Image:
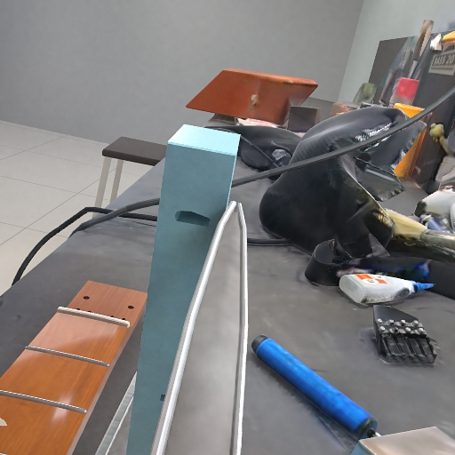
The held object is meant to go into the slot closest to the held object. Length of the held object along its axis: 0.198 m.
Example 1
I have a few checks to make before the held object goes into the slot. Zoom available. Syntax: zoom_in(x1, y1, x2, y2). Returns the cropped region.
zoom_in(140, 150, 330, 340)
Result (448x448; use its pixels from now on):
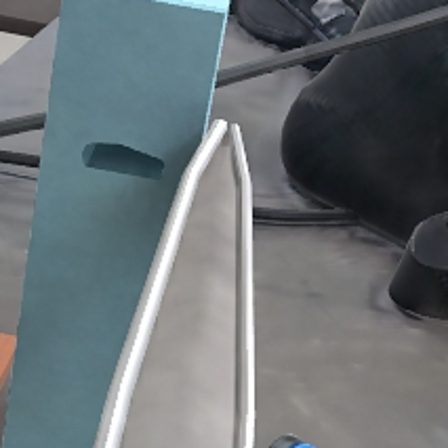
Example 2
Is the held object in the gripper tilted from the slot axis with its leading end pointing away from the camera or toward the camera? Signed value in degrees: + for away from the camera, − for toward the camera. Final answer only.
-9
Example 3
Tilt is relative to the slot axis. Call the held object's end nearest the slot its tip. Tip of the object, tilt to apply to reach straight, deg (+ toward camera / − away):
-9°
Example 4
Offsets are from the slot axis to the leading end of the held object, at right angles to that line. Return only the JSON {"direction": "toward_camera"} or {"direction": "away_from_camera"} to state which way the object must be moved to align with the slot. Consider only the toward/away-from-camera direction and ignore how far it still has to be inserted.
{"direction": "away_from_camera"}
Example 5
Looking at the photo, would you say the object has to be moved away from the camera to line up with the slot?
Yes
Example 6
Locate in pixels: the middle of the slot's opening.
(123, 159)
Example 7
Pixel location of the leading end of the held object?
(225, 126)
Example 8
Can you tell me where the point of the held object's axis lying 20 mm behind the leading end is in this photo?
(209, 228)
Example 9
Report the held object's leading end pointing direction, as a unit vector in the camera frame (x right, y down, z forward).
[0.08, -0.47, 0.88]
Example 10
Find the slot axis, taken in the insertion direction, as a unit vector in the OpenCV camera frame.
[0.06, -0.33, 0.94]
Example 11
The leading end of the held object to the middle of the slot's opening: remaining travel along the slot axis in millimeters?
1 mm
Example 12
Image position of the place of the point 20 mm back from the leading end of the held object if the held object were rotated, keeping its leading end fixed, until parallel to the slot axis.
(215, 195)
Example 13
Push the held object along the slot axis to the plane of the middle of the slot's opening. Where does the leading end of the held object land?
(226, 124)
